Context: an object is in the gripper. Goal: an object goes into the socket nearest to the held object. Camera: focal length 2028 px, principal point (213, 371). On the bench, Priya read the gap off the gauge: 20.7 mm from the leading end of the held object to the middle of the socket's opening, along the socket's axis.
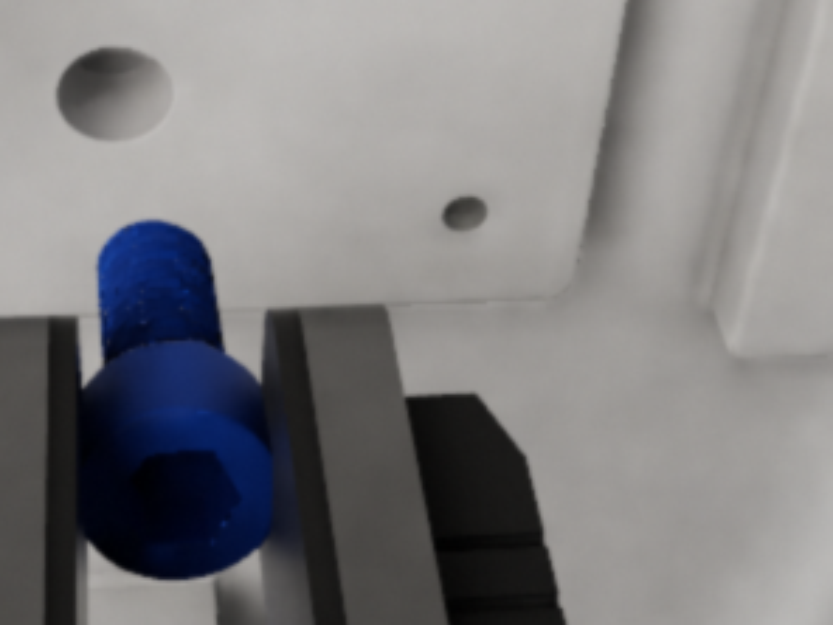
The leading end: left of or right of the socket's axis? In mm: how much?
2 mm right
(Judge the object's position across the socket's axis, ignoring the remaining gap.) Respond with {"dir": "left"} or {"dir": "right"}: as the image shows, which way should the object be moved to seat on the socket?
{"dir": "left"}
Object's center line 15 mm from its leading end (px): (166, 380)
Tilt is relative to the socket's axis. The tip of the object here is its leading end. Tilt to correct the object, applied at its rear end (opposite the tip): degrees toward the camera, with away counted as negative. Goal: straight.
-11°
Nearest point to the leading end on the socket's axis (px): (127, 268)
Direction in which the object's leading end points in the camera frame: [-0.08, -0.53, 0.85]
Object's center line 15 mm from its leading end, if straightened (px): (167, 416)
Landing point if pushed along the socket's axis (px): (139, 95)
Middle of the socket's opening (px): (115, 96)
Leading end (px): (154, 267)
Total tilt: 11°
